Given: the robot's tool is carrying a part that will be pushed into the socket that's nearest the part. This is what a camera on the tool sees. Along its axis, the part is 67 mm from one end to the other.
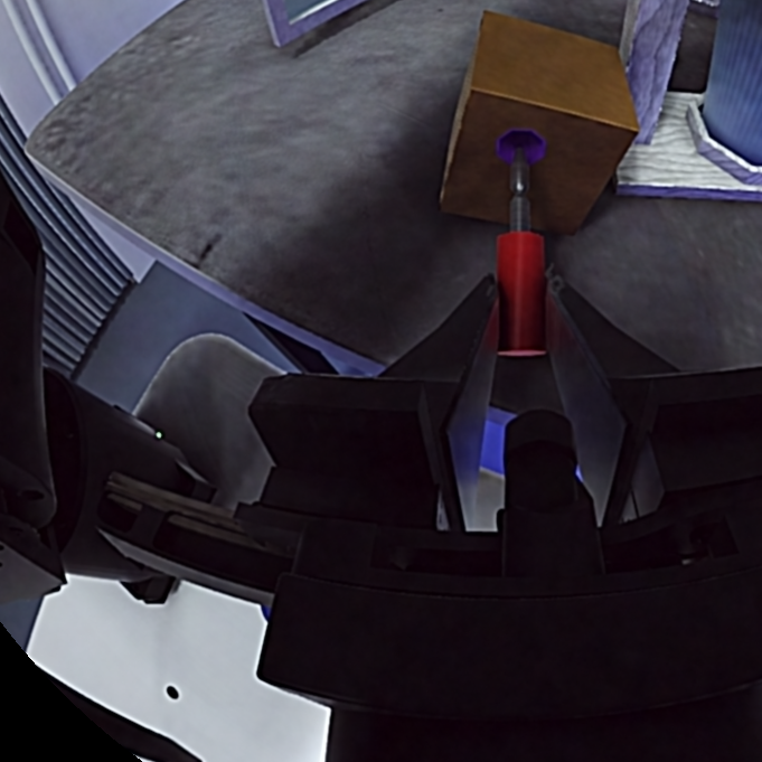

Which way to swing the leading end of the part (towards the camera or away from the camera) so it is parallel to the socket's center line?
away

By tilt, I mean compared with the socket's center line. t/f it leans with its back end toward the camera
false

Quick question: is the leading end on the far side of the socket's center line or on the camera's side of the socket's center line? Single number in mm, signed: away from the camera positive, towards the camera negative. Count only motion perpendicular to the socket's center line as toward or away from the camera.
-1.8

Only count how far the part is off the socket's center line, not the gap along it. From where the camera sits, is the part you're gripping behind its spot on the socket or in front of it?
In front

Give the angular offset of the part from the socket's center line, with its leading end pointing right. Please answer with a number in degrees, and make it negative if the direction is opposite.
-1

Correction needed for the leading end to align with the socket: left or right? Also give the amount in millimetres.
0.4 mm right

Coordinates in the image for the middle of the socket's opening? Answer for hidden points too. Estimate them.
(520, 148)

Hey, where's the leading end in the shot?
(519, 148)

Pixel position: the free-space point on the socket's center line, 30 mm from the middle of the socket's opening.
(519, 216)

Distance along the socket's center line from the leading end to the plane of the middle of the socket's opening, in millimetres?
2.4 mm

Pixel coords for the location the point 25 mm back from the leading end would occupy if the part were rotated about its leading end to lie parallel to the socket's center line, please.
(518, 205)

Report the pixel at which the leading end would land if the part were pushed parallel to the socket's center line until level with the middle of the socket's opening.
(519, 144)

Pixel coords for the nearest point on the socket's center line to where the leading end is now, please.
(520, 152)
